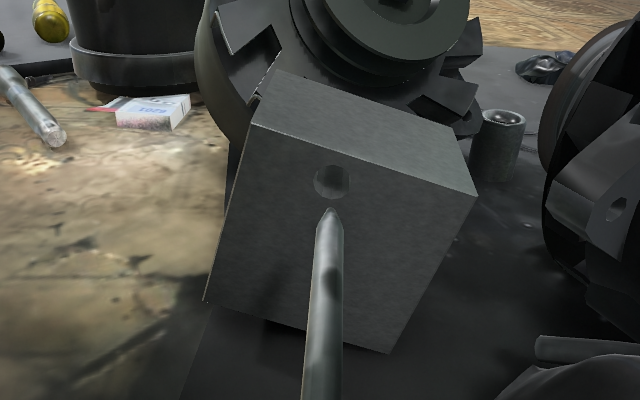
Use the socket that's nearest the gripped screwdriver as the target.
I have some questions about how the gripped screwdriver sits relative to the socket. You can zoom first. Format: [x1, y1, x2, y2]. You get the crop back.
[230, 60, 470, 300]
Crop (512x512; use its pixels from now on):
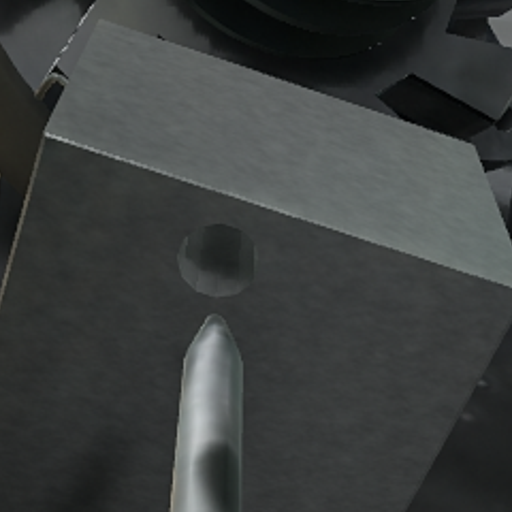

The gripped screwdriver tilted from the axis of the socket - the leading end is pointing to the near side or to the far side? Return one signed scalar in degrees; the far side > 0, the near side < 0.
1

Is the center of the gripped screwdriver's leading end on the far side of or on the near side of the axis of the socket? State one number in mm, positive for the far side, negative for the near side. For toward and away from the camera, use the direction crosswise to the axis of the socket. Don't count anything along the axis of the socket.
-4.8

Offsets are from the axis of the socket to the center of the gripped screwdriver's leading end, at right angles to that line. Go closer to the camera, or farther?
Farther.

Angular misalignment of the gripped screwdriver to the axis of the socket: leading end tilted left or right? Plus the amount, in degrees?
Left, 1°

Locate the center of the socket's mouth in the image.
(218,261)

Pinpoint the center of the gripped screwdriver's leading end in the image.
(215,321)

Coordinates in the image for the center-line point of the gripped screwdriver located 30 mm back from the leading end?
(207,486)

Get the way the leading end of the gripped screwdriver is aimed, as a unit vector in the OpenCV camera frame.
[0.04, -0.49, 0.87]

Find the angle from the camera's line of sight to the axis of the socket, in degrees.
28°

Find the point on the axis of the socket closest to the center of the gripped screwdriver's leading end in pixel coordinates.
(208,356)

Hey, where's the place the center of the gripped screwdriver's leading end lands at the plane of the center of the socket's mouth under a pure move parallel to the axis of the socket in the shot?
(224,229)

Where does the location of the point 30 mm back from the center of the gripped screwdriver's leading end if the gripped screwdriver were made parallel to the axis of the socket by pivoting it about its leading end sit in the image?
(198,490)

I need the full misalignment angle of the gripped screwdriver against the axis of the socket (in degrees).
2°
